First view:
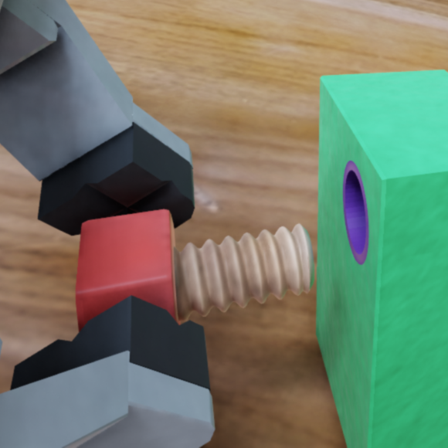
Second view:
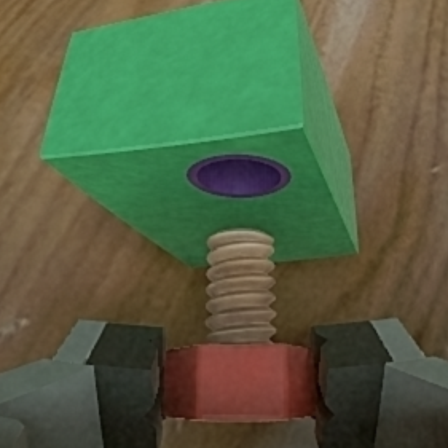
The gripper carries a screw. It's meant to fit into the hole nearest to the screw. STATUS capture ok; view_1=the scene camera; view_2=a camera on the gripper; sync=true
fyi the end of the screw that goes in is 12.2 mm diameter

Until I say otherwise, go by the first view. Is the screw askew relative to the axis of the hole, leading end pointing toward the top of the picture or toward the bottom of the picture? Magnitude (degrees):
up, 1°

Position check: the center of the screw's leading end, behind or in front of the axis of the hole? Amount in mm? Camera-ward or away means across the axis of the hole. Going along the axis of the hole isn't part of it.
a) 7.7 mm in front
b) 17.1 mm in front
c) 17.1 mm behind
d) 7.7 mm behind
d

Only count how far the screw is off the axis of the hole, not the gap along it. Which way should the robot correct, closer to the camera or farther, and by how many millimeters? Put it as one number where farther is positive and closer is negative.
-7.7 mm
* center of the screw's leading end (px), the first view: (308, 256)
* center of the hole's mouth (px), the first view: (354, 211)
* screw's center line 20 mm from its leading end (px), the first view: (185, 281)
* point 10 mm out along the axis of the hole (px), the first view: (296, 220)
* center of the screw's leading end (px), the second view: (240, 236)
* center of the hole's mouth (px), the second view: (238, 178)
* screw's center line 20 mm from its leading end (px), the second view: (241, 343)
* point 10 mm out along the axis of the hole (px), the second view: (237, 232)
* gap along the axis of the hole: 7.4 mm
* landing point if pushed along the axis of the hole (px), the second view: (241, 199)
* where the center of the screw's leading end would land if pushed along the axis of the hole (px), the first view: (349, 249)

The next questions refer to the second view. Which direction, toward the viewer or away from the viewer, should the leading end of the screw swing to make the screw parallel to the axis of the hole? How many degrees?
0°
